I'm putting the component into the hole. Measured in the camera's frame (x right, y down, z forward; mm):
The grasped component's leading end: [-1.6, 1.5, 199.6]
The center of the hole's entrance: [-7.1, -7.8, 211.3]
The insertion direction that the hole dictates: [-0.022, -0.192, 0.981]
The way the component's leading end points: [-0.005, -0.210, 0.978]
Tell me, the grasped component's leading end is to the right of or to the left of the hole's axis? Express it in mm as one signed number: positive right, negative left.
+5.2

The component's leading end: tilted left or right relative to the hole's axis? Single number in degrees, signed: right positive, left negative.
+1

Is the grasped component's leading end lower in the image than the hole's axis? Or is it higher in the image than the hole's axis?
Lower

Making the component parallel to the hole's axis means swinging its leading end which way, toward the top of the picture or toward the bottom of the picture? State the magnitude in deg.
1 deg down
